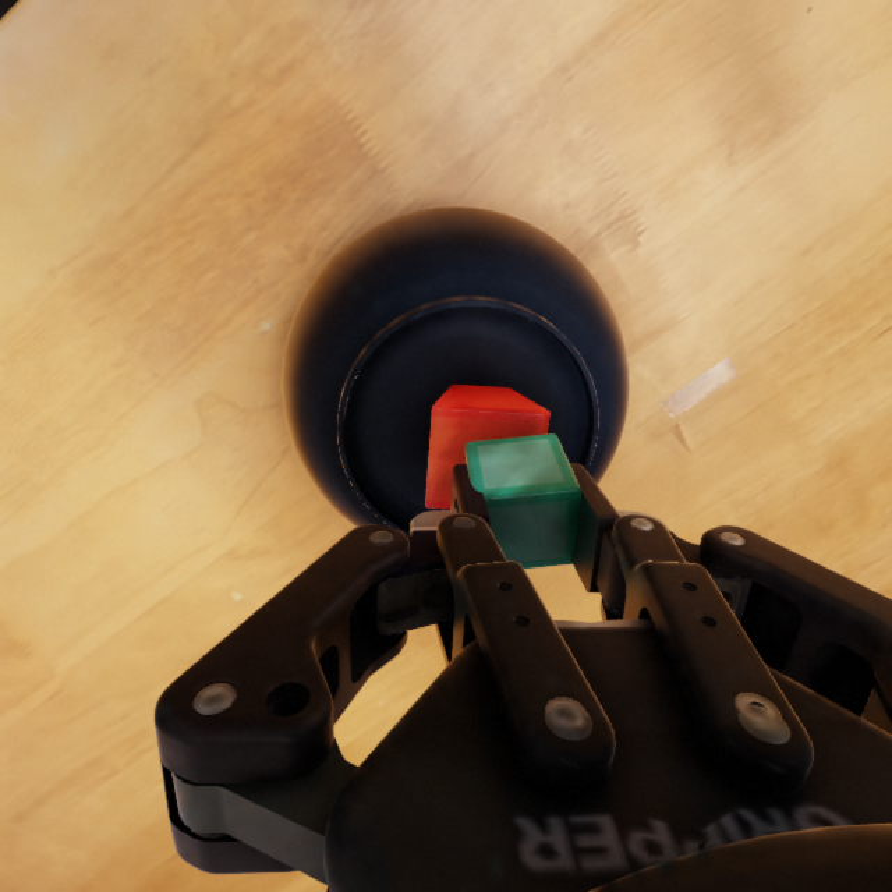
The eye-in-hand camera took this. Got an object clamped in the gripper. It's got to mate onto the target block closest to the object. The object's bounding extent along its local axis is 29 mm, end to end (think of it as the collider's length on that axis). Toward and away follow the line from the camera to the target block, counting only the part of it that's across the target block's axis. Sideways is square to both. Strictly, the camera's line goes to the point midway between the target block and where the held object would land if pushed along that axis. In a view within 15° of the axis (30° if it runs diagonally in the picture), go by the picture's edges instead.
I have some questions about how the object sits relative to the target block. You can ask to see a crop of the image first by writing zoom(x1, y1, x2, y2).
zoom(380, 320, 660, 600)
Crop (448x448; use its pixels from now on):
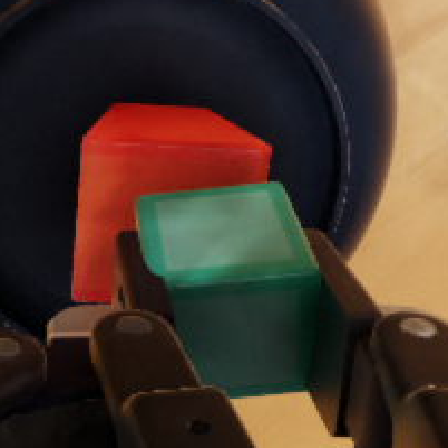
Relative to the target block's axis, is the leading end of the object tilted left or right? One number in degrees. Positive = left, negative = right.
-5
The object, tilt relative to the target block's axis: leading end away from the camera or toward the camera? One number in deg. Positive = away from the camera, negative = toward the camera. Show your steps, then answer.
If it were straight, the object would be seen about 27° from end-on
It's seen about 35° from end-on
Its tail end leans 35 - 27 = 8° away from the camera, so its leading end points toward the camera
Answer: -8
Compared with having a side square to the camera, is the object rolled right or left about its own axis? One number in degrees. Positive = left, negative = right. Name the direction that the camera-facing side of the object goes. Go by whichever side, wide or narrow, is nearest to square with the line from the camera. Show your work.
Across its leading end, its midline runs from (138, 252) to (281, 238)
Square to the camera, that would run from (140, 263) to (280, 226)
So it's rolled about 11° right
Answer: -11
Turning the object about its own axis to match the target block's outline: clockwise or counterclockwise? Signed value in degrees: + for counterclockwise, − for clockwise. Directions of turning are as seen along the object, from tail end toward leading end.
-10
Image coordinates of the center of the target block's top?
(169, 227)
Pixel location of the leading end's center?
(209, 245)
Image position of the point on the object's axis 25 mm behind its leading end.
(231, 326)
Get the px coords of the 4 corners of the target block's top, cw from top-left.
(83, 136), (273, 146), (248, 310), (71, 304)
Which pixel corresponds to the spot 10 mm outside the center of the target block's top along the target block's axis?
(176, 246)
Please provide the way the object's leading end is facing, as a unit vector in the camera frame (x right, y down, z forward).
[-0.05, -0.52, 0.85]
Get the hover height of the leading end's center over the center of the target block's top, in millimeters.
14.5 mm
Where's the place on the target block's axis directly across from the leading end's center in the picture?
(180, 255)
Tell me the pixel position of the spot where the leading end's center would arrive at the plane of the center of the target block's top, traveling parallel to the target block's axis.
(197, 217)
